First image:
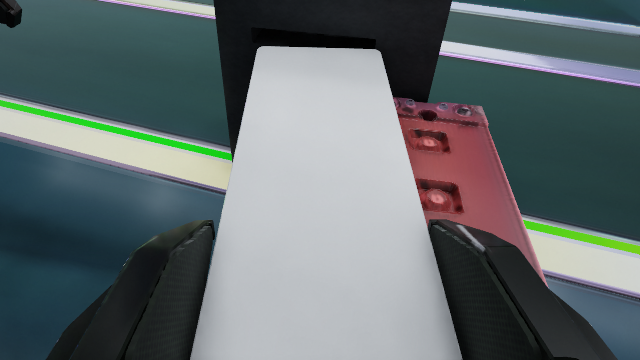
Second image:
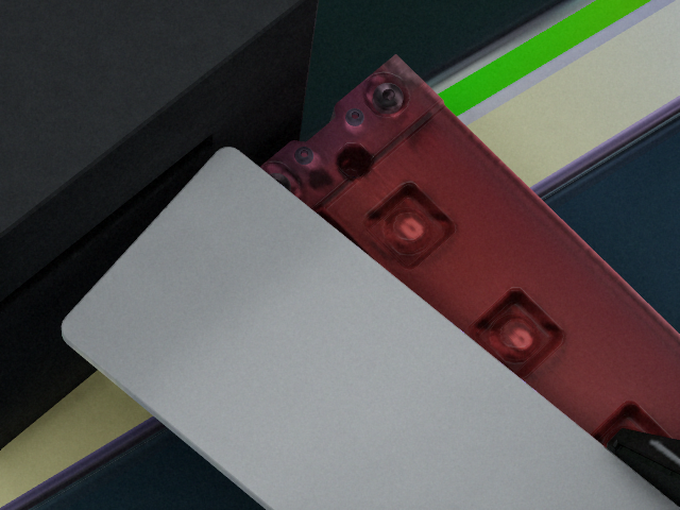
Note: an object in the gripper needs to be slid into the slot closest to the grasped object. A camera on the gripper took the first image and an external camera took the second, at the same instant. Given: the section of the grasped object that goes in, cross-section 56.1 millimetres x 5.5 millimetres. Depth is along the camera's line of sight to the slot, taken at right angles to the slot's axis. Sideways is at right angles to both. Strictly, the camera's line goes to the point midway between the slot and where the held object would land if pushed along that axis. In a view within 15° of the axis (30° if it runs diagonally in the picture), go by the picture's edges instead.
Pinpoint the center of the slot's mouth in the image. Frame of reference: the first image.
(312, 41)
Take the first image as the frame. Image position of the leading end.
(319, 52)
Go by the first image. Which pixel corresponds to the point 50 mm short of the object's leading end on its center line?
(320, 114)
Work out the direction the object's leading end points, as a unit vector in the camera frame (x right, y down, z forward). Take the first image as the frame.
[-0.01, -0.69, 0.72]
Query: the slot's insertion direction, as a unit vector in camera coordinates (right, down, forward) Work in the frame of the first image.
[0.14, -0.63, 0.77]
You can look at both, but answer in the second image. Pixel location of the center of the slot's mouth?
(108, 223)
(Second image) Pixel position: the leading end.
(142, 235)
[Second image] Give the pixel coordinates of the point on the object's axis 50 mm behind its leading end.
(322, 383)
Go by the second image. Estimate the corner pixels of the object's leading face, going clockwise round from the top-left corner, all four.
(224, 142), (222, 150), (57, 331), (56, 325)
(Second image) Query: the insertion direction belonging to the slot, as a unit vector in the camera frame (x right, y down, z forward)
[-0.68, -0.71, 0.20]
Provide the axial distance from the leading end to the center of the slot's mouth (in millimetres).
6.0 mm
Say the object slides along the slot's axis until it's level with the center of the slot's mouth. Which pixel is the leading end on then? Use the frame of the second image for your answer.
(123, 215)
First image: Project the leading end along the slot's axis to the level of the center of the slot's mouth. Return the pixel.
(320, 47)
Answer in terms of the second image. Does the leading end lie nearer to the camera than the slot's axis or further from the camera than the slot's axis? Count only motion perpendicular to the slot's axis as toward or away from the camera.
further
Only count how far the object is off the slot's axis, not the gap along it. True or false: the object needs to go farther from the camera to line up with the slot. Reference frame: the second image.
False
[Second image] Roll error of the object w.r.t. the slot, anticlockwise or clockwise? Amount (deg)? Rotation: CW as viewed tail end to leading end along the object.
0°
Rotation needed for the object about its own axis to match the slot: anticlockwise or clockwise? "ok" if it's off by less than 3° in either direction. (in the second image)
ok
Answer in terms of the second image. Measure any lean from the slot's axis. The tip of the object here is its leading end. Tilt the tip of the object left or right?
Right
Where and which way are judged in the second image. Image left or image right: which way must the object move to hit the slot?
Image left
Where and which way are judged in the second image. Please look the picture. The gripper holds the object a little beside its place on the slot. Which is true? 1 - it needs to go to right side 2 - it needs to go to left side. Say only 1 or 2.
2
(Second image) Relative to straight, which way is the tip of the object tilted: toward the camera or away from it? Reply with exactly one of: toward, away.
toward
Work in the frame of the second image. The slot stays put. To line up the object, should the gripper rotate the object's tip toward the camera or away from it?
Rotate the tip 6° away from the camera.
